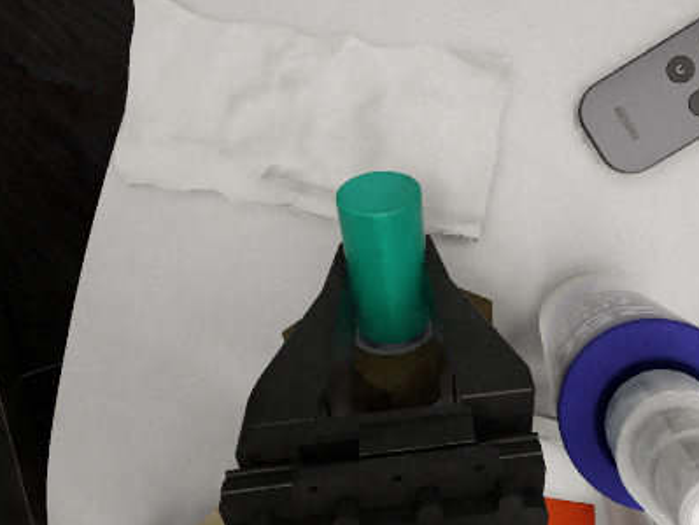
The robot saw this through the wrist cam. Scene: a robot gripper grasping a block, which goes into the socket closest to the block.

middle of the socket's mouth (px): (394, 324)
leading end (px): (393, 318)
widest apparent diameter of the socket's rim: 76 px
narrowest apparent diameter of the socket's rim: 47 px
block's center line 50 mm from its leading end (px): (380, 214)
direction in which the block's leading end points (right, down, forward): [0.03, 0.83, 0.56]
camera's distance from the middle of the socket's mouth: 23.5 cm
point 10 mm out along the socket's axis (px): (391, 305)
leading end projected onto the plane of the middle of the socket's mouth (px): (394, 325)
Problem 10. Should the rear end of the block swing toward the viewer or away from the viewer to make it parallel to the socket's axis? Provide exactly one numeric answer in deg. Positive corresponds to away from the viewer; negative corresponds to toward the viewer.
5
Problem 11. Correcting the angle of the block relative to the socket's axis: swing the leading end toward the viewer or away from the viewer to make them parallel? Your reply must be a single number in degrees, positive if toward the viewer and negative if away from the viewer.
5
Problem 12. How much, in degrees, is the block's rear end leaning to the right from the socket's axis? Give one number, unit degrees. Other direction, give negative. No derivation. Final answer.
1
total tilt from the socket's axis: 5 deg
